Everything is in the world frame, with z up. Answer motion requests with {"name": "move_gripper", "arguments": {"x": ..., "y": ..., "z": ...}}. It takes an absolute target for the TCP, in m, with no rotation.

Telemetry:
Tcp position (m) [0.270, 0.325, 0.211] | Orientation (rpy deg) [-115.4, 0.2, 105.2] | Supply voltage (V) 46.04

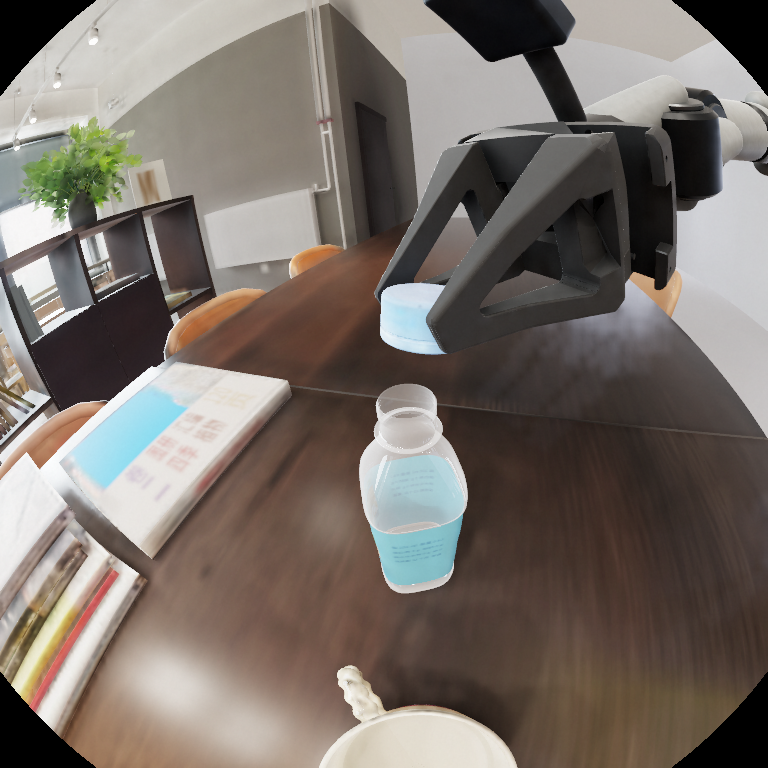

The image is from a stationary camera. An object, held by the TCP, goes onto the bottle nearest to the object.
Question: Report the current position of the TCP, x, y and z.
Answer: [0.270, 0.325, 0.211]
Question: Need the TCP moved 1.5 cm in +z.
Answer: {"name": "move_gripper", "arguments": {"x": 0.270, "y": 0.325, "z": 0.226}}
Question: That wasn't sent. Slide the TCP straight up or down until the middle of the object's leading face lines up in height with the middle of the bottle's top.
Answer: {"name": "move_gripper", "arguments": {"x": 0.270, "y": 0.325, "z": 0.174}}
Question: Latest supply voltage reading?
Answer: 46.04 V
